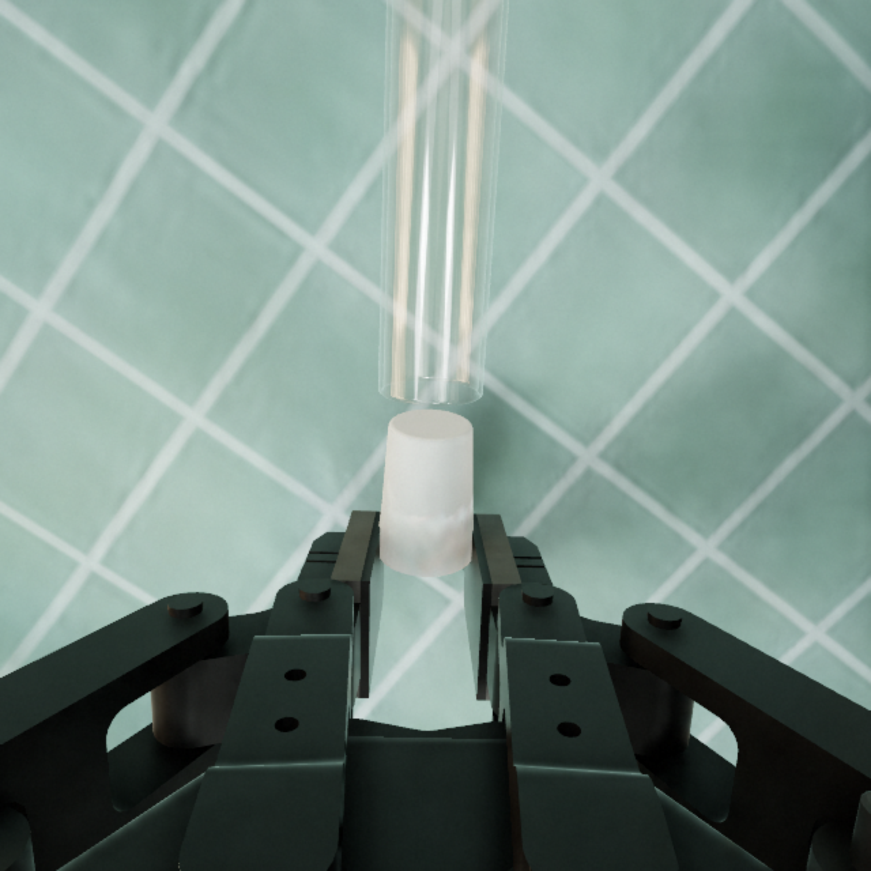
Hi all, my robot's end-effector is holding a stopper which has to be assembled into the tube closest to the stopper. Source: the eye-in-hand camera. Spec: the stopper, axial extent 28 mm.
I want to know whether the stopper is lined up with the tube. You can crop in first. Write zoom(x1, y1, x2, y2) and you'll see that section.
zoom(280, 300, 530, 550)
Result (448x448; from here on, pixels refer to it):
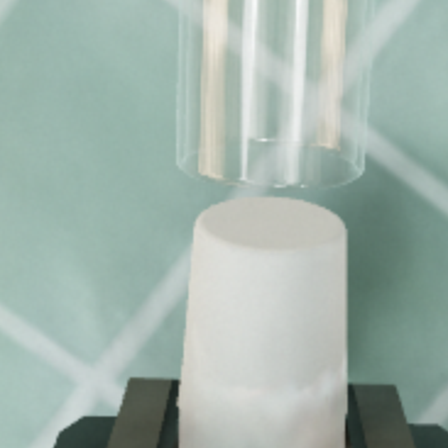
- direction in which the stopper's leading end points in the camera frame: [0.04, -0.92, -0.39]
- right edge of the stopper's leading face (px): (347, 224)
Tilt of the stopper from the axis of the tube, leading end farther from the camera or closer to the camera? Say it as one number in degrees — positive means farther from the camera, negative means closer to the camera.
-5
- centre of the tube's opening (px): (270, 165)
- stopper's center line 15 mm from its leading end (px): (265, 348)
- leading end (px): (270, 221)
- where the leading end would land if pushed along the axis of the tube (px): (273, 173)
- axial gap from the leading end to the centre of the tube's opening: 5.2 mm
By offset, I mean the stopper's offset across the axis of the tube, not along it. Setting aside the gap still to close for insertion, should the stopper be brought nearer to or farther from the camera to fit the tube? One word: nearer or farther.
farther
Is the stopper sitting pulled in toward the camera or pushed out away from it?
Pulled in toward the camera, 3.1 mm.
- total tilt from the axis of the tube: 5°
